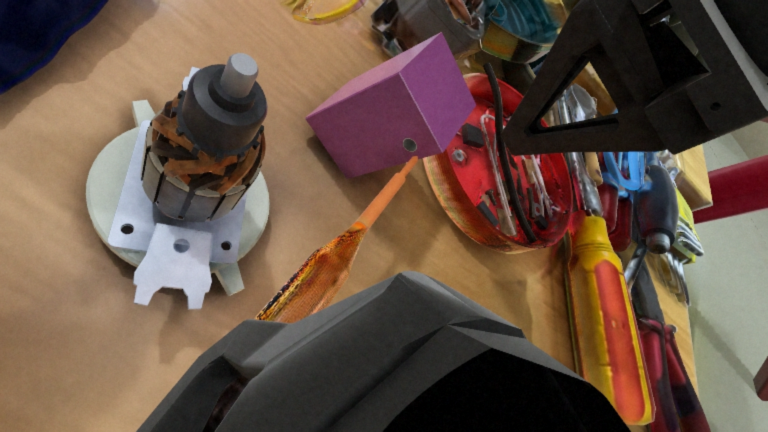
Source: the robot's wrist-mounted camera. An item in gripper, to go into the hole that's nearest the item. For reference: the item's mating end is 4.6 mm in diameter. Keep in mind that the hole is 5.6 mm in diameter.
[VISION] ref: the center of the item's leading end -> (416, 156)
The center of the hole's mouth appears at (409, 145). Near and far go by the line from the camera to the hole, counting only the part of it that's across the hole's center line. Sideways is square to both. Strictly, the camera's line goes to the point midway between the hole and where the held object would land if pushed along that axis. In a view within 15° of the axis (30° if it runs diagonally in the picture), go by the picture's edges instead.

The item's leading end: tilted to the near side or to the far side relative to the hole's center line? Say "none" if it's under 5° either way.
none
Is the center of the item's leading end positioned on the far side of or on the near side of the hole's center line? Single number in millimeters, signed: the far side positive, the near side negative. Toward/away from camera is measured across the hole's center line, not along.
0
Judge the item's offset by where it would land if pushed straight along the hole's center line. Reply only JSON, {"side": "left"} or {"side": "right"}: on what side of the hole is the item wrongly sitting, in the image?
{"side": "right"}
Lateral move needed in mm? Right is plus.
-5 mm
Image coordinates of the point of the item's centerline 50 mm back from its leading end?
(349, 241)
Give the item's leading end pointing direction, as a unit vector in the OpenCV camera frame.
[0.46, -0.61, 0.64]
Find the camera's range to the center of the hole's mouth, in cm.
15.5 cm
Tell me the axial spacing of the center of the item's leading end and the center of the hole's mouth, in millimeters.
2 mm
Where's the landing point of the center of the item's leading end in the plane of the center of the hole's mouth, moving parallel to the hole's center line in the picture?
(419, 153)
